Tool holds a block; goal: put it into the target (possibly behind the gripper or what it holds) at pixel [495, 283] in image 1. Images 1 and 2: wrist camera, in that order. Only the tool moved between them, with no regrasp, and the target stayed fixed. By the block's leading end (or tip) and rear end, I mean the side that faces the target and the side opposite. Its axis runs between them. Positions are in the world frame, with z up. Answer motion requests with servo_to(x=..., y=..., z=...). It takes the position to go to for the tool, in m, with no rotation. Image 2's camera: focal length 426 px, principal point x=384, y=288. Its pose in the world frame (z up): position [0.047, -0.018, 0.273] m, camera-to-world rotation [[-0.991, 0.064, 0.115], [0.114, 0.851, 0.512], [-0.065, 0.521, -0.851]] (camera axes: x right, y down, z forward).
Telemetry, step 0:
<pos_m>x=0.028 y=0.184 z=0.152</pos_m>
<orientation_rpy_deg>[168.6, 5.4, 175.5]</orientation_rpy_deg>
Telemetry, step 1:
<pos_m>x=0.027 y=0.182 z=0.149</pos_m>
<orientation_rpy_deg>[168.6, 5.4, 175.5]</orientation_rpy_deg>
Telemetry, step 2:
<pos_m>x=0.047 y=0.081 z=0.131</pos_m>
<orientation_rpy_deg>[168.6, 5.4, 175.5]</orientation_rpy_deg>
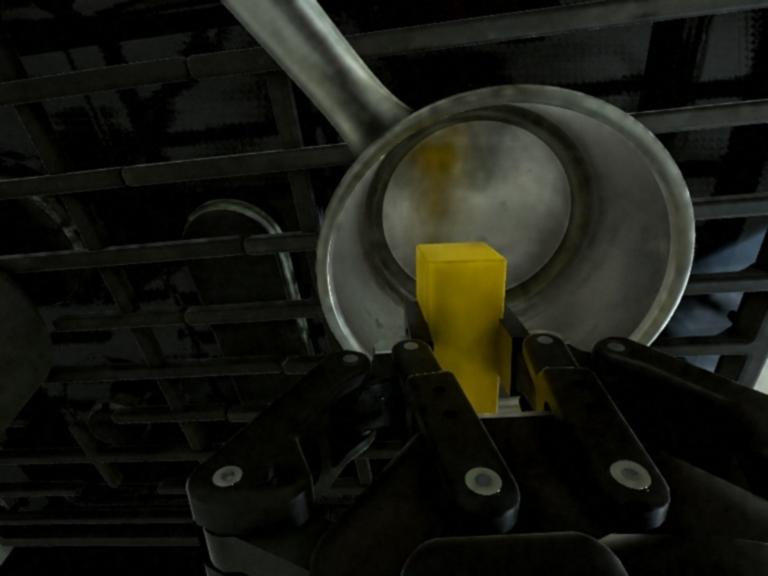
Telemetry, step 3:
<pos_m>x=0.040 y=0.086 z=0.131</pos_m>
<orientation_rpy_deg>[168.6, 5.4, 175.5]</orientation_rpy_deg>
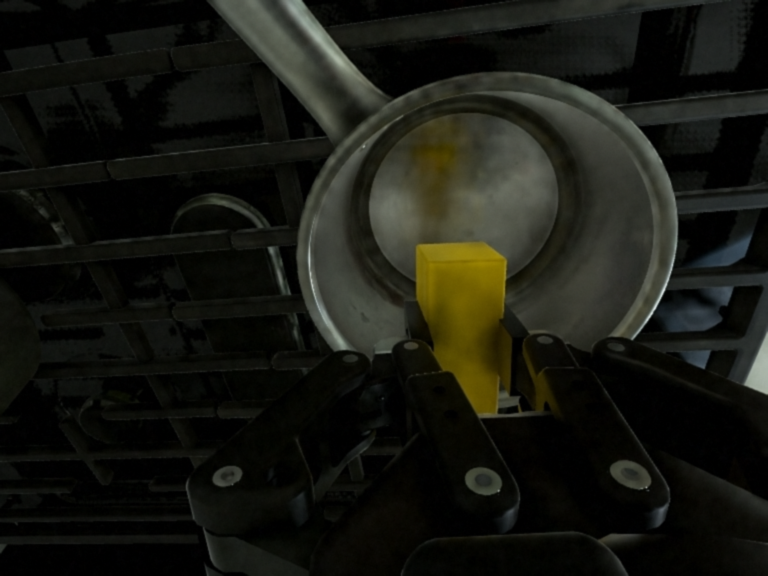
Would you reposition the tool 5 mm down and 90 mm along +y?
servo_to(x=0.040, y=0.176, z=0.126)

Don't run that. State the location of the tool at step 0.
x=0.028 y=0.184 z=0.152
